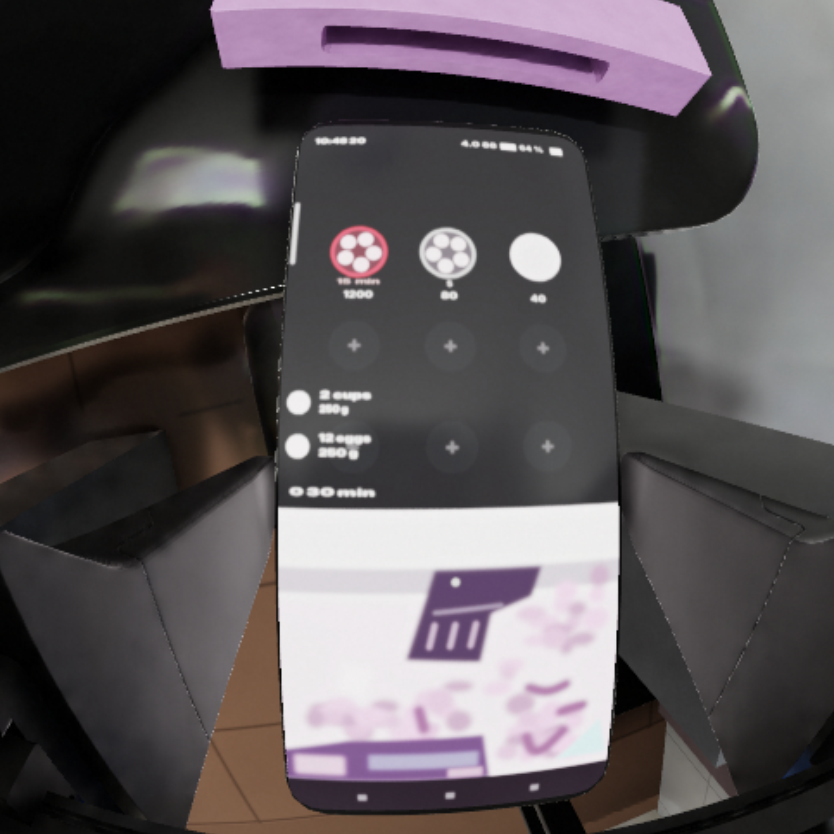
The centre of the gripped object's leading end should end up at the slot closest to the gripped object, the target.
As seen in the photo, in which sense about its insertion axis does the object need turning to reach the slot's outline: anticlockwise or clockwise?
clockwise

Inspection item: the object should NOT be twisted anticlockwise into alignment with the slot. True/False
True

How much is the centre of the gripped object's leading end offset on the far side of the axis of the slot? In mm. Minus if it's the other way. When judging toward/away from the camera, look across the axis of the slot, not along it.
13.5

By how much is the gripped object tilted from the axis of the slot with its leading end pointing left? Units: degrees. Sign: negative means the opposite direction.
-1

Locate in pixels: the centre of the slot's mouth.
[470, 50]

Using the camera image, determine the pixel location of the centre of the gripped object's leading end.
[444, 128]

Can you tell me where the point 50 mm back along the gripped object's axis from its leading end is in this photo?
[450, 308]

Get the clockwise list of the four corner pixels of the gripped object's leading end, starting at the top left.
[316, 117], [568, 130], [559, 147], [319, 136]

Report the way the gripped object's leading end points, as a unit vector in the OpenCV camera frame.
[0.00, -0.98, 0.18]

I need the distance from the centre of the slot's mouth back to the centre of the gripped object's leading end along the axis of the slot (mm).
15.1 mm

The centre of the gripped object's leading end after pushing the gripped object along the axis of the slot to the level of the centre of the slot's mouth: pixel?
[441, 87]
